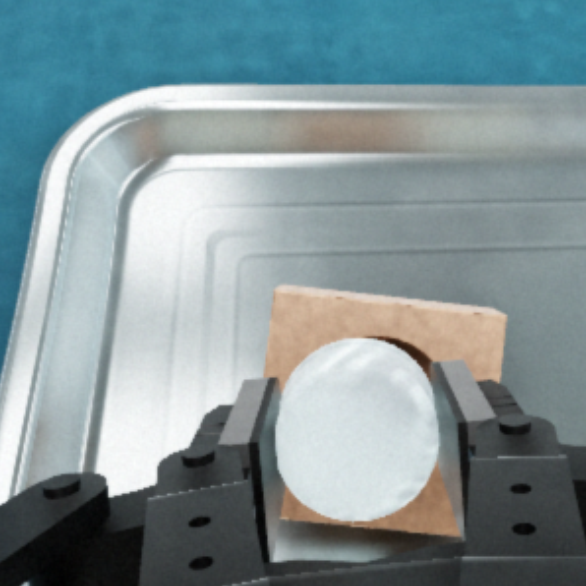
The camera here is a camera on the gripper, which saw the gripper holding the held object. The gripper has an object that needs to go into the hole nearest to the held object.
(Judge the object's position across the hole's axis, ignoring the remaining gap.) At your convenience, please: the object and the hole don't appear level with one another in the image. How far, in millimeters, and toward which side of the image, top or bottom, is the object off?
Toward the top, 6 mm
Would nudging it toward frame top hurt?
Yes
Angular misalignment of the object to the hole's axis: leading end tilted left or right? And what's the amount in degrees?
2° left
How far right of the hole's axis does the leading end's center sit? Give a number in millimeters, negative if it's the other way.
-4
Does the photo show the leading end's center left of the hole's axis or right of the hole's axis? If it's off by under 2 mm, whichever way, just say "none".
Left
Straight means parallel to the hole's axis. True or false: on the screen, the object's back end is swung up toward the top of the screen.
False
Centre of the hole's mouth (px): (375, 413)
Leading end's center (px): (357, 412)
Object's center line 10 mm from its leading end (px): (359, 430)
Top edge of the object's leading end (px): (358, 336)
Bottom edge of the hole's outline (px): (375, 491)
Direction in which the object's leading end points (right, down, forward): [-0.07, -0.10, 0.99]
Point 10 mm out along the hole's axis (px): (376, 423)
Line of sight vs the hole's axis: 13°
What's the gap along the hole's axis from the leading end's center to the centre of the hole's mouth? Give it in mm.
Unclear from nearly end-on: roughly 16 to 36 mm. A look from the side would settle it.
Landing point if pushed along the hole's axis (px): (357, 389)
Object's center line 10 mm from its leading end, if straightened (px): (357, 423)
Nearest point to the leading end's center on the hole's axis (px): (377, 439)
